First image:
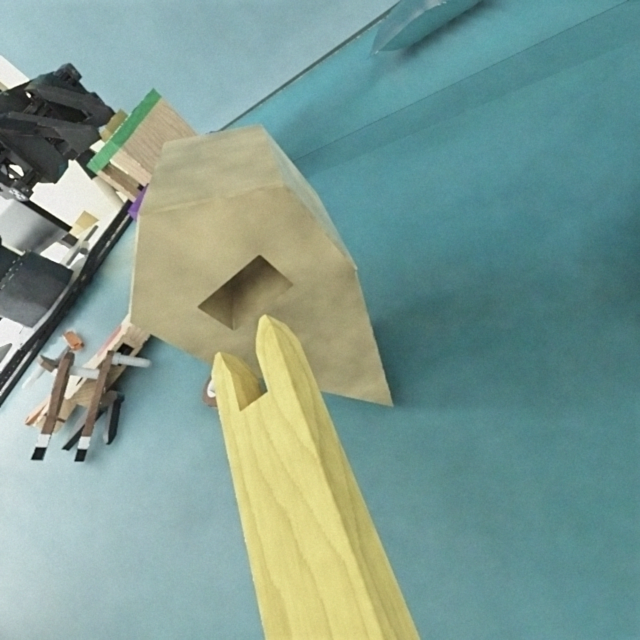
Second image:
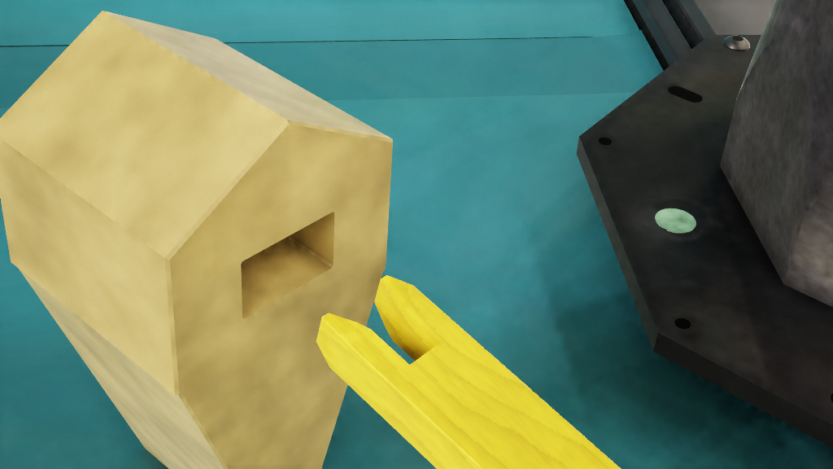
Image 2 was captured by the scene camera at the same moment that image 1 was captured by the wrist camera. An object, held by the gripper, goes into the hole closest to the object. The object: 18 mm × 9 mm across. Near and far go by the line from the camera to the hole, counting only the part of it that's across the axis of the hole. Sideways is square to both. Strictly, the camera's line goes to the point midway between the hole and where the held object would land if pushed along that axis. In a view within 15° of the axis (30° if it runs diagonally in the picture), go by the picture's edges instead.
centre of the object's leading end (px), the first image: (249, 339)
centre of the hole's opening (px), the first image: (245, 295)
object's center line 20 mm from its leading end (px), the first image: (274, 421)
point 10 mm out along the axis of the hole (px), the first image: (248, 321)
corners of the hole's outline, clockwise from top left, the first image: (196, 307), (259, 253), (294, 284), (234, 331)
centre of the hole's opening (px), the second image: (289, 264)
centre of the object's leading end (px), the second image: (351, 307)
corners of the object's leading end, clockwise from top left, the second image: (319, 316), (388, 271), (381, 298), (313, 343)
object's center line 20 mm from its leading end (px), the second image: (435, 383)
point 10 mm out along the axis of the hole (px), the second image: (328, 291)
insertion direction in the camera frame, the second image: [-0.73, -0.45, 0.52]
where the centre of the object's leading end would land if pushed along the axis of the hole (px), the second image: (288, 264)
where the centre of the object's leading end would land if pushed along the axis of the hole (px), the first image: (245, 295)

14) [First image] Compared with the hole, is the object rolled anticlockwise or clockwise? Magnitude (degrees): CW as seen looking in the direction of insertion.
2° anticlockwise

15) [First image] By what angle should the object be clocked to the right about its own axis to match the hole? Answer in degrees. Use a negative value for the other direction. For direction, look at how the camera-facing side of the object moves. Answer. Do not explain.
2

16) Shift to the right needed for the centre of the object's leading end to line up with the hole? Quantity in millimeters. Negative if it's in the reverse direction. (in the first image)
0.1

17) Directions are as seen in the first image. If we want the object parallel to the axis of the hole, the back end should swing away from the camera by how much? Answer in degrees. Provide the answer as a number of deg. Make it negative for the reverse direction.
-9

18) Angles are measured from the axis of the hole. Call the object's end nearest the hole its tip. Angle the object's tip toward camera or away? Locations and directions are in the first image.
away

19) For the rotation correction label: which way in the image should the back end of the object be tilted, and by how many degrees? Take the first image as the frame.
Left, 9°

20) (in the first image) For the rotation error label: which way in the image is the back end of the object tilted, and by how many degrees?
Right, 9°
